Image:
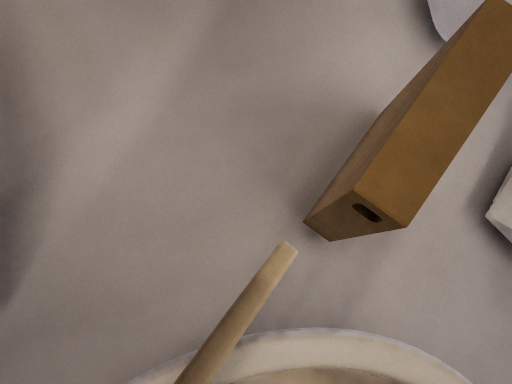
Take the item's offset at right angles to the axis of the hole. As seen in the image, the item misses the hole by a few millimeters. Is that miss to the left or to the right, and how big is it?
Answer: To the left, 8.2 mm
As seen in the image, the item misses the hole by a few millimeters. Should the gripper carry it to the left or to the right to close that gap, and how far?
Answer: To the right, 8.2 mm
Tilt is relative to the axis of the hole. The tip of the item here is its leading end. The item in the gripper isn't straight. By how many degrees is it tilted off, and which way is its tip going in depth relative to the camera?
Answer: 8°, tip away from the camera
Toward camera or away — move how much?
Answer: 16.0 mm away from the camera.
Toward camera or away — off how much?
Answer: 16.0 mm toward the camera.
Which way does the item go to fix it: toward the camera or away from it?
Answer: Away from the camera, 16.0 mm.
